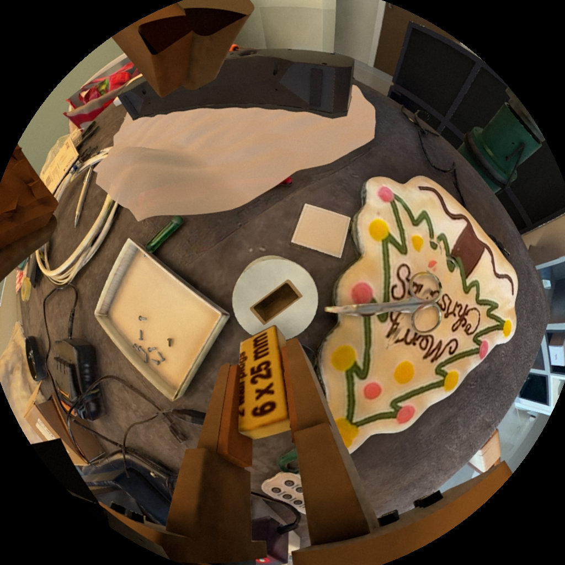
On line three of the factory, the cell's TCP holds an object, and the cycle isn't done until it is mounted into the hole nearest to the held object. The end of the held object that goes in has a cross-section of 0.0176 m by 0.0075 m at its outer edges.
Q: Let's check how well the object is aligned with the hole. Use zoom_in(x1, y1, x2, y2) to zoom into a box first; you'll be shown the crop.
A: zoom_in(170, 280, 370, 480)
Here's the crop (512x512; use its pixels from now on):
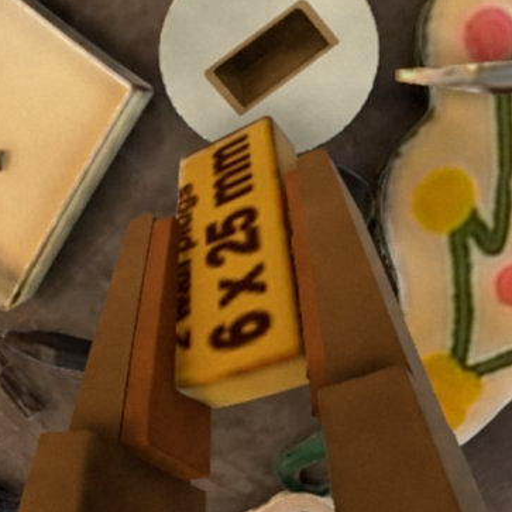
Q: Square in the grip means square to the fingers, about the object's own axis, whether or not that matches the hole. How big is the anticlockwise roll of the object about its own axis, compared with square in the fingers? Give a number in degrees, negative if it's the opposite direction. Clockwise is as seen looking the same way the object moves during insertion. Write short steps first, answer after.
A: Across its leading end, its midline runs from (192, 169) to (282, 124)
Square in the fingers, that would run from (189, 166) to (284, 128)
So it's rolled about 6° anticlockwise
=> +6
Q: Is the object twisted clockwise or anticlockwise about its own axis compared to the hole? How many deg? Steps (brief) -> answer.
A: Across its leading end, its midline runs from (192, 169) to (282, 124)
Matched to the hole, that would run from (195, 172) to (279, 121)
So it's rolled about 5° clockwise
=> 5 degrees clockwise
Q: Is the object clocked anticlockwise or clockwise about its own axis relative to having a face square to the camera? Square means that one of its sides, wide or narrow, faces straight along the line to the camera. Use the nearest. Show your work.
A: Across its leading end, its midline runs from (192, 169) to (282, 124)
Square to the camera, that would run from (182, 148) to (289, 146)
So it's rolled about 32° anticlockwise
=> Anticlockwise
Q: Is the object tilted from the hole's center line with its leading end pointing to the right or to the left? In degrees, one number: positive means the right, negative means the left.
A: +2
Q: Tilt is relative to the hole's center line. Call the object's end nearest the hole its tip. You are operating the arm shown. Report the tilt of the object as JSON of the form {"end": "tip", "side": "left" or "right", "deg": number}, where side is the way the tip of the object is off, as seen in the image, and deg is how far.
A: {"end": "tip", "side": "right", "deg": 2}
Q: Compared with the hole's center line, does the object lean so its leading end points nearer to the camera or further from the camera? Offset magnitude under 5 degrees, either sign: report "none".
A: Nearer
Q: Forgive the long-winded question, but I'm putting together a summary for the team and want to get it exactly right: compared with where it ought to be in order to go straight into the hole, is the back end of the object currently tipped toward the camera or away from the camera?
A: Away
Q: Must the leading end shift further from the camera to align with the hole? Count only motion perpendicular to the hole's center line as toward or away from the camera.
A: No
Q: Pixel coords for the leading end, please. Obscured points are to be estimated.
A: (235, 147)
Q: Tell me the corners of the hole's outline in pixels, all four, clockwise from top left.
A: (211, 70), (299, 3), (330, 44), (243, 109)
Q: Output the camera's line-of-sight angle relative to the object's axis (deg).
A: 40
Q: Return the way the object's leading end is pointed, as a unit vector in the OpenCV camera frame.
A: [-0.10, -0.42, 0.90]
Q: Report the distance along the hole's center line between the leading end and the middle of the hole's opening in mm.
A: 9.4 mm
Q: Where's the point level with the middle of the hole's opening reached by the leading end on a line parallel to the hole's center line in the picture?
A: (234, 126)
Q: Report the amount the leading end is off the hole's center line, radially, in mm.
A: 14.2
